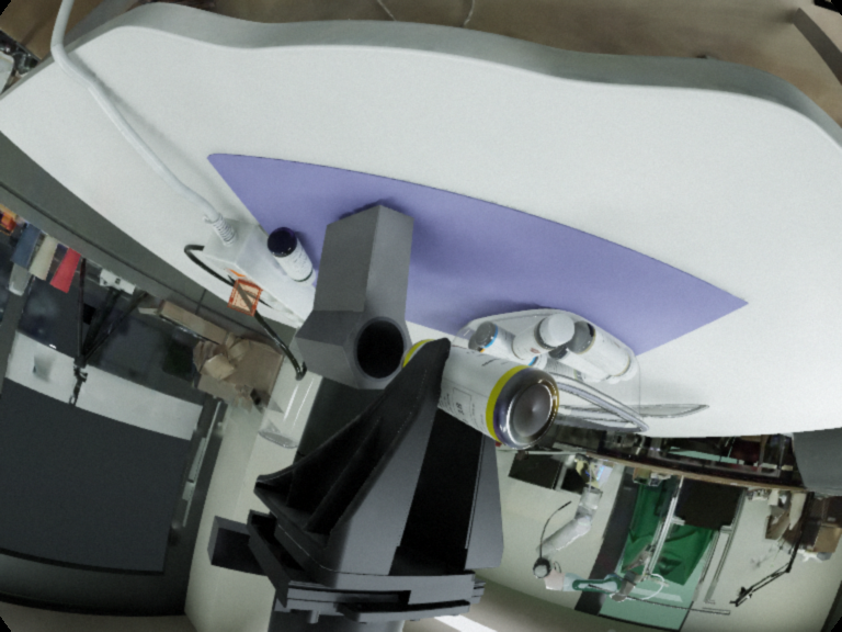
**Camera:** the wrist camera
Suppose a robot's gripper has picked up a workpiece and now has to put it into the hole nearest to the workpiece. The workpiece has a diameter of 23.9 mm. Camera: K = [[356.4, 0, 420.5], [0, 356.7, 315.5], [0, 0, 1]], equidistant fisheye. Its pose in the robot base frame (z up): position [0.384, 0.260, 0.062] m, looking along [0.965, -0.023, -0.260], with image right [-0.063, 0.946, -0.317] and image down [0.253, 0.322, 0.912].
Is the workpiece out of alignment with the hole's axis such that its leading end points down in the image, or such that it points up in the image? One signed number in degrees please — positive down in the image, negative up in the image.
-6
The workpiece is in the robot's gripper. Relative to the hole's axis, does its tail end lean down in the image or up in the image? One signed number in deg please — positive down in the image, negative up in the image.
6
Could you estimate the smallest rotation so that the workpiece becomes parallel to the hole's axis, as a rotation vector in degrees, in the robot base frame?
[-6, -7, -11]
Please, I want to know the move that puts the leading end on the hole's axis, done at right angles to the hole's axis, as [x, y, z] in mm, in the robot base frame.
[-0.1, -0.1, -3.2]
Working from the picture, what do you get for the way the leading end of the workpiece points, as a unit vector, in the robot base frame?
[0.85, -0.50, -0.16]
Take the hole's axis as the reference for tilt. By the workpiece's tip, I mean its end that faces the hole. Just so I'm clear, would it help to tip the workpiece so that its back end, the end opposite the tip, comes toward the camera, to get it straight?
No
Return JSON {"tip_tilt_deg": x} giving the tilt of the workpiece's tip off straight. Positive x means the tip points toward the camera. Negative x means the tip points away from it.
{"tip_tilt_deg": -13}
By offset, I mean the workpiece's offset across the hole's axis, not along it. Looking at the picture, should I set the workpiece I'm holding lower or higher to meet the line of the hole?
higher
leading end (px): (416, 362)
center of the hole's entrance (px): (381, 349)
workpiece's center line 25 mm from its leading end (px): (447, 375)
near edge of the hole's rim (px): (357, 345)
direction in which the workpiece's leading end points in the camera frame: [-0.47, -0.09, 0.88]
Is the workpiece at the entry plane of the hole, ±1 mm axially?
no
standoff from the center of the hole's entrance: 27.7 mm
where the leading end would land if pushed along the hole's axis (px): (379, 355)
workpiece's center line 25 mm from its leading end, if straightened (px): (460, 370)
